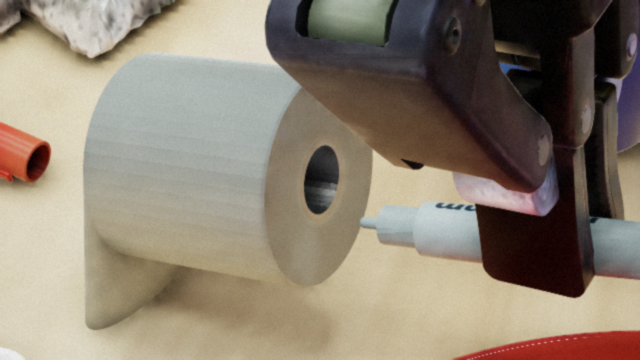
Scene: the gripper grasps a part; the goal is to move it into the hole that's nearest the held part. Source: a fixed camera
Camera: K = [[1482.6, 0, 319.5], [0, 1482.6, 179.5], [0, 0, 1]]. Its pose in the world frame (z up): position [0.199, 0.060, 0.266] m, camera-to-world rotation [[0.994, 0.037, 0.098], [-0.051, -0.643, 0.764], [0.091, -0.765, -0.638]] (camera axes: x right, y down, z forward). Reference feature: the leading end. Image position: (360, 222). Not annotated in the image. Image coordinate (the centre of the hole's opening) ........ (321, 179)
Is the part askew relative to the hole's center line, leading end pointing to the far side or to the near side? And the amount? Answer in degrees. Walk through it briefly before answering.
If it were straight, the part would be seen about 63° from end-on
It's seen about 59° from end-on
Its rear end leans 63 - 59 = 4° to the near side, so its leading end points to the far side
Answer: far side, 4°

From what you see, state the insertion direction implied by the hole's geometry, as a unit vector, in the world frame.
[-0.82, 0.50, -0.29]

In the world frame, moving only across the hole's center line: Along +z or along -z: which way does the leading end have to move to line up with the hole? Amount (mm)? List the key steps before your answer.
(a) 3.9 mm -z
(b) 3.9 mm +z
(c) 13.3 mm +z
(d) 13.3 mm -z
Move toward the bottom of the picture ≈ -8.0 mm, along [-0.11, -0.64, -0.76]
Move to the far side ≈ 3.7 mm, along [0.57, 0.59, -0.58]
z: -8.0 × -0.76 + 3.7 × -0.58 = 3.9 mm
Answer: b

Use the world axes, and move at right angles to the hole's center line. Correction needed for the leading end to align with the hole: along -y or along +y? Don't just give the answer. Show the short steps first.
Move toward the bottom of the picture ≈ -8.0 mm, along [-0.11, -0.64, -0.76]
Move to the far side ≈ 3.7 mm, along [0.57, 0.59, -0.58]
y: -8.0 × -0.64 + 3.7 × 0.59 = 7.3 mm
Answer: +y

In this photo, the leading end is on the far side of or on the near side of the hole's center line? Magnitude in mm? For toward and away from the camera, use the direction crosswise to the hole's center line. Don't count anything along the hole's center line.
near side, 3.7 mm

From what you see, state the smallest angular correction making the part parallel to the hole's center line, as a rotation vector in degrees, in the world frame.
[2, 4, 1]

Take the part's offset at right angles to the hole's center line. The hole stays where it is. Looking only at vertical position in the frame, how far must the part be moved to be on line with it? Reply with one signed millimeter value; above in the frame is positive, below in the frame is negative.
+8.0 mm

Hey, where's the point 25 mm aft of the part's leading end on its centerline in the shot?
(462, 232)

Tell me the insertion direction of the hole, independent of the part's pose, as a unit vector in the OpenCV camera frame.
[-0.86, -0.13, 0.49]

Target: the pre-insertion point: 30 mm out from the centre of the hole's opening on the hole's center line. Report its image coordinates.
(442, 197)

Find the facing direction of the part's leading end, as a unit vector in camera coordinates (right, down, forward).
[-0.84, -0.07, 0.54]

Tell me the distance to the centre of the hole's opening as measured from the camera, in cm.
33.4 cm

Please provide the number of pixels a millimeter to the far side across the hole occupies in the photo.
2.2

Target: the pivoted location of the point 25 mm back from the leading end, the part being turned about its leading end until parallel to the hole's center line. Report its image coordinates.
(464, 238)

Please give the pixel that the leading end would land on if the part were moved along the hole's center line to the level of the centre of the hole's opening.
(308, 213)
